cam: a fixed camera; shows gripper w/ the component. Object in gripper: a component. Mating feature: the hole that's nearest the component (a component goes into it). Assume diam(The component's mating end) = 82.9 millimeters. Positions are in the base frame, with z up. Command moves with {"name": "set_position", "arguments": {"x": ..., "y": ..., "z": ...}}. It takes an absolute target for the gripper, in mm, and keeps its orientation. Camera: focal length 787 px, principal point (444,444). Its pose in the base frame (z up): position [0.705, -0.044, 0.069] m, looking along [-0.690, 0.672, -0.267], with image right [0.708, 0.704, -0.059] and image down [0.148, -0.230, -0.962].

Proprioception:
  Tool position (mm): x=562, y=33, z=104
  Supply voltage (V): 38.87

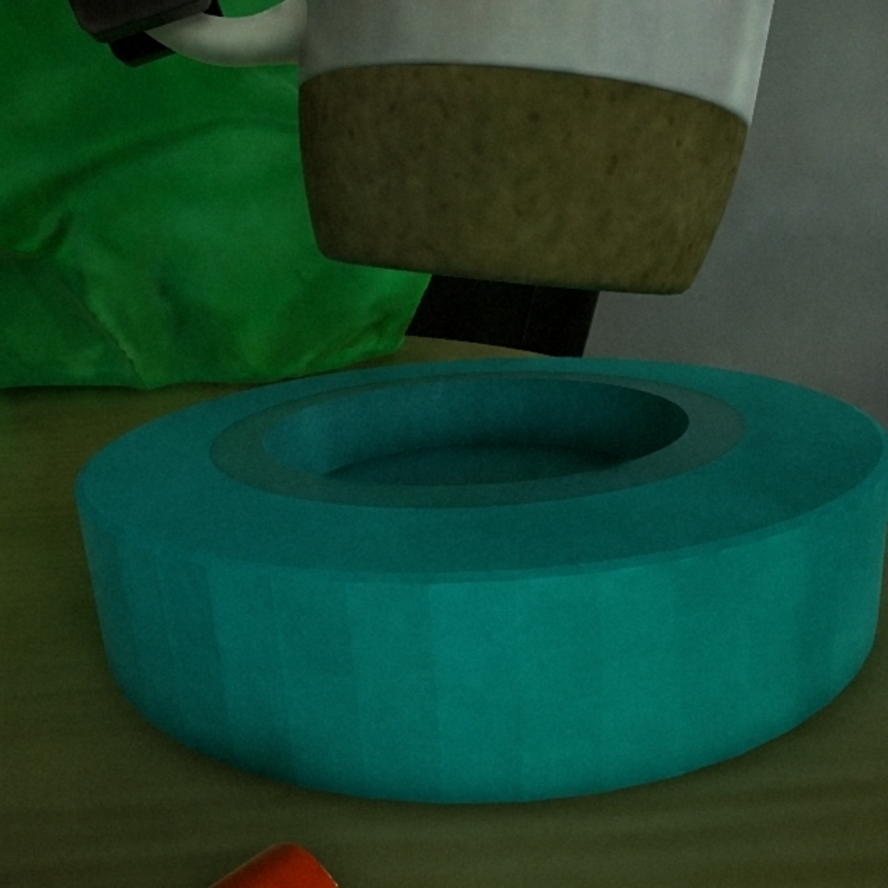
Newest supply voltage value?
38.87 V
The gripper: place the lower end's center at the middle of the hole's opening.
{"name": "set_position", "arguments": {"x": 564, "y": 21, "z": 77}}
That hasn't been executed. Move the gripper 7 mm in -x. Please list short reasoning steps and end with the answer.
Now at x=562, y=33, z=104
Move by x=-7, y=0, z=0
x: 562 - 7 = 555
y: 33 + 0 = 33
z: 104 + 0 = 104
Final answer: {"name": "set_position", "arguments": {"x": 555, "y": 33, "z": 104}}
